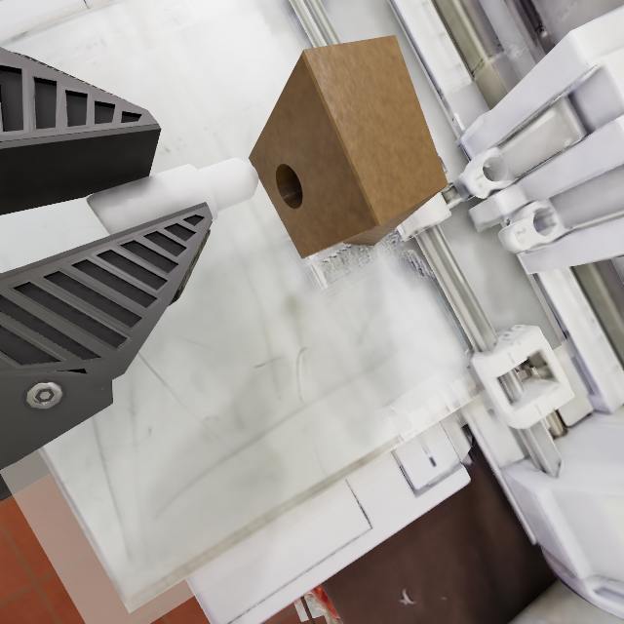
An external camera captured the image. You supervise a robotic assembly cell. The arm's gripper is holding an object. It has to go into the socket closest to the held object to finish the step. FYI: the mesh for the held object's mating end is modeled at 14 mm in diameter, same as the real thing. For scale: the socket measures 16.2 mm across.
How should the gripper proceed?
Move the object 8 mm toward the bottom of the picture and 7 mm toward the viewer. Then slide it straight in.
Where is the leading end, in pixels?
(254, 174)
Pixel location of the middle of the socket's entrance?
(288, 187)
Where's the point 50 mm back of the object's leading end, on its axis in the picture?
(113, 227)
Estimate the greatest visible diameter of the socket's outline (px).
47 px
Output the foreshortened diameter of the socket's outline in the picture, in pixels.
23 px
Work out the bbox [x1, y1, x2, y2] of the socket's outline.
[275, 163, 302, 208]
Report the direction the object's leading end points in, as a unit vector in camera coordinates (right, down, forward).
[0.73, -0.53, 0.43]
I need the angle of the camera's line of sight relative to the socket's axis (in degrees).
58°
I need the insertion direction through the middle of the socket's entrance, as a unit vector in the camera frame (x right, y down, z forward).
[0.75, -0.52, 0.41]
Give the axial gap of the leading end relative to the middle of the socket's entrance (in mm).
8 mm
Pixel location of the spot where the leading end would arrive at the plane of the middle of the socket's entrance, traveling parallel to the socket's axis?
(272, 167)
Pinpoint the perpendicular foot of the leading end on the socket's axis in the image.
(271, 194)
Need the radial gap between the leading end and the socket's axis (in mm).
11 mm
